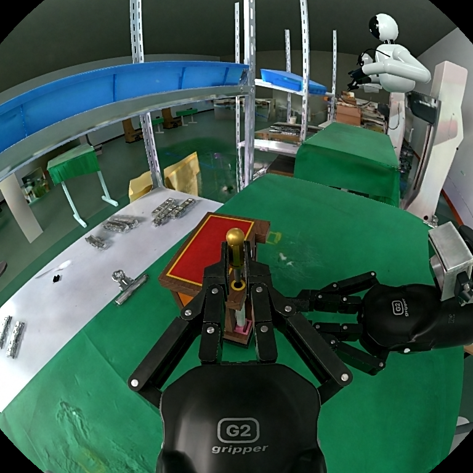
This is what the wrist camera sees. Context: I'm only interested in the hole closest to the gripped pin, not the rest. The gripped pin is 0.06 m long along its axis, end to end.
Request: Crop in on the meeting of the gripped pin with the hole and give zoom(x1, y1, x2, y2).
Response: zoom(180, 210, 280, 310)
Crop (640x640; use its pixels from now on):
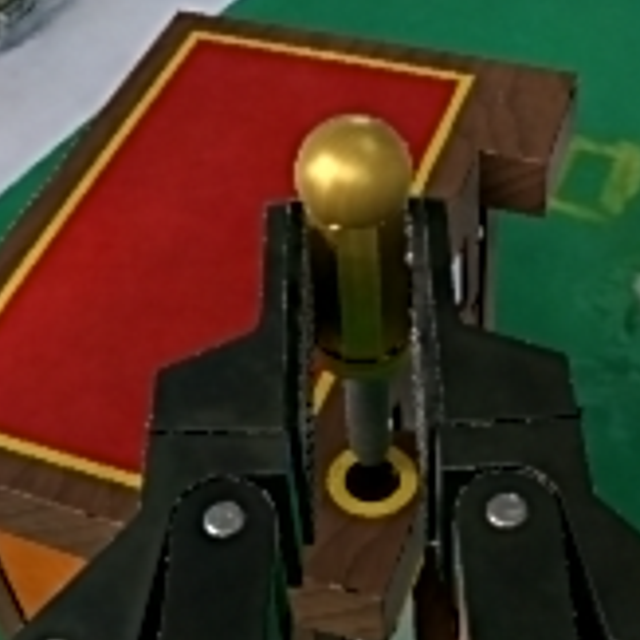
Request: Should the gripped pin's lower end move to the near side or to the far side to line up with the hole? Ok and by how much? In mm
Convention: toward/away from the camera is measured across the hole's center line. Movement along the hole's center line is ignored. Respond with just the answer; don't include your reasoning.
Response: near side, 3.2 mm
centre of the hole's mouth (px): (372, 479)
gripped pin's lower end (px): (371, 457)
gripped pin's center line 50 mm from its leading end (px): (355, 193)
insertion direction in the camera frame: [0.05, 0.76, 0.64]
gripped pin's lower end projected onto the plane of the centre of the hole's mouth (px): (371, 461)
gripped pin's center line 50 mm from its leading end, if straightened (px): (353, 198)
